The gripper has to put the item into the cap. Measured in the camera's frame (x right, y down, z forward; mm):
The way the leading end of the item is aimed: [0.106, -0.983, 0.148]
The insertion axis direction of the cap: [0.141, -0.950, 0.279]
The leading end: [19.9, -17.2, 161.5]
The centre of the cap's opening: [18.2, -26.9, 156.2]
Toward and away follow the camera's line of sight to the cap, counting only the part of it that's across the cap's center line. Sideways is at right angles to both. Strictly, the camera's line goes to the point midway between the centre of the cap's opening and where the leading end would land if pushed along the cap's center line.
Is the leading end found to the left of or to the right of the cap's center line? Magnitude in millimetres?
Right, 2.2 mm

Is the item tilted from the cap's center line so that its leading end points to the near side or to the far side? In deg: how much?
Near side, 8°

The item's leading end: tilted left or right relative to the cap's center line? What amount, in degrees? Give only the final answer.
Left, 1°

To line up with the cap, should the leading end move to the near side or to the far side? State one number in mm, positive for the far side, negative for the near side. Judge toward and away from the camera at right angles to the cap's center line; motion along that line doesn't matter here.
-8.0
